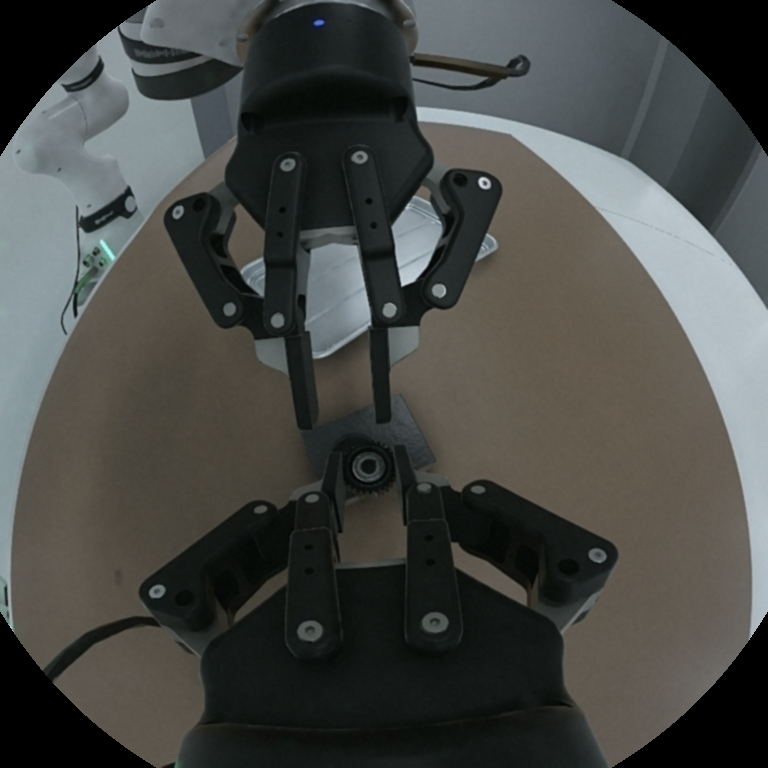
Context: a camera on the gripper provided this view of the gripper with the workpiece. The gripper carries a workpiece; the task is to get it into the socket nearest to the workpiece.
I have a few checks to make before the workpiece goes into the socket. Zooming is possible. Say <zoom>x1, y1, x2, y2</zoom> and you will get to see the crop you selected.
<zoom>310, 400, 460, 550</zoom>
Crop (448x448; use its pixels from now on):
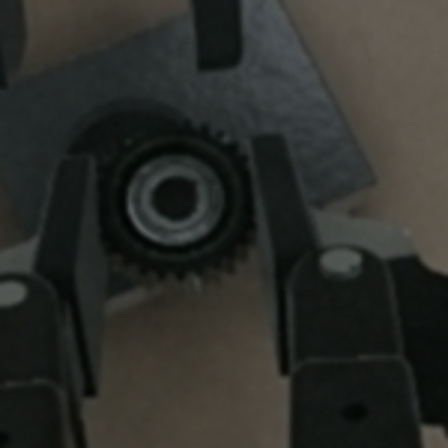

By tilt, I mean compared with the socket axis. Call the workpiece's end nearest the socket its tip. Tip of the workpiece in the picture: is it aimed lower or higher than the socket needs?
lower

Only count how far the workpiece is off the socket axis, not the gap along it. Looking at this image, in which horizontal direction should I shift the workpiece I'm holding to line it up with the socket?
To the left.

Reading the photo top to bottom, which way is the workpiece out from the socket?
Toward the bottom

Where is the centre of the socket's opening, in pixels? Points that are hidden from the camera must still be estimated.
[132, 169]

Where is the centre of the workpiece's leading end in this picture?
[179, 219]

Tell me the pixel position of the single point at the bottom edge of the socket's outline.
[130, 246]

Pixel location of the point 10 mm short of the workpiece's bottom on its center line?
[175, 200]

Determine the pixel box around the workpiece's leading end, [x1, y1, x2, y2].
[97, 144, 261, 298]

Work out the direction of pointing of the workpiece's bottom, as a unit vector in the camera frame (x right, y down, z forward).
[0.02, 0.56, 0.83]

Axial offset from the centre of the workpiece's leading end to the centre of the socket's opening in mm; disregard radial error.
13 mm

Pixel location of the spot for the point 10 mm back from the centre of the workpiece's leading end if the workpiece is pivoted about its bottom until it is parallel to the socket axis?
[177, 205]

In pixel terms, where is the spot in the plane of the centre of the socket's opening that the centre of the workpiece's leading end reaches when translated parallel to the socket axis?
[181, 235]
